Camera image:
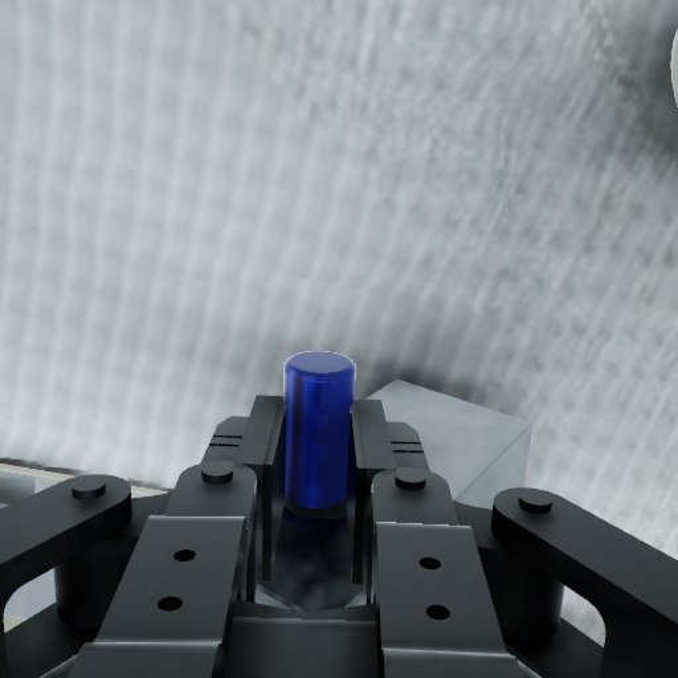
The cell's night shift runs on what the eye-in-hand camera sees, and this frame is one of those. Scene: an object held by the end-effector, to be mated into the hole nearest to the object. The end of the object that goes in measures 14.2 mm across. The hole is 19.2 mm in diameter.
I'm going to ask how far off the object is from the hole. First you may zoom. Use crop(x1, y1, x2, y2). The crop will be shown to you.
crop(140, 290, 400, 550)
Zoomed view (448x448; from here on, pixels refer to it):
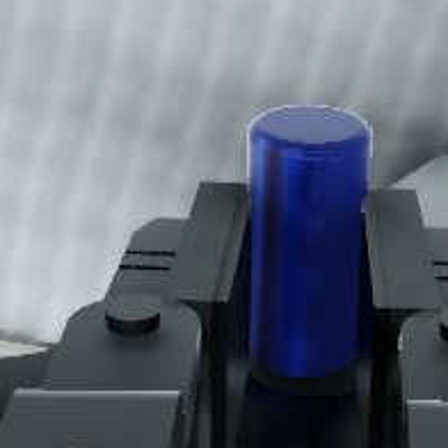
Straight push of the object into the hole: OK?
No. Tilt the object's back end 2.2° closer to the camera, pivoting on its leading end. Then push it straight in.
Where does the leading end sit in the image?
[302, 346]
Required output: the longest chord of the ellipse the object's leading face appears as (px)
111
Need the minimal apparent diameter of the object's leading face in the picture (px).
60
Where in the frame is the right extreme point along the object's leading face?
[357, 348]
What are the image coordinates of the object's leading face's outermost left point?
[246, 344]
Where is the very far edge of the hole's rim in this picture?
[315, 309]
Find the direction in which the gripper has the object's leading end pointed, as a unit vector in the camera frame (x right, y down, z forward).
[-0.04, 0.94, 0.34]
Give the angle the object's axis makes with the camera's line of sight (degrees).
58.4
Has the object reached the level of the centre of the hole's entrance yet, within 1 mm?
Yes
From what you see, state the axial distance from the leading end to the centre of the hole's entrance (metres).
0.0008
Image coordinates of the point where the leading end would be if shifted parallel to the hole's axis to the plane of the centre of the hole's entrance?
[301, 351]
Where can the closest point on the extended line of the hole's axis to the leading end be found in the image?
[314, 344]
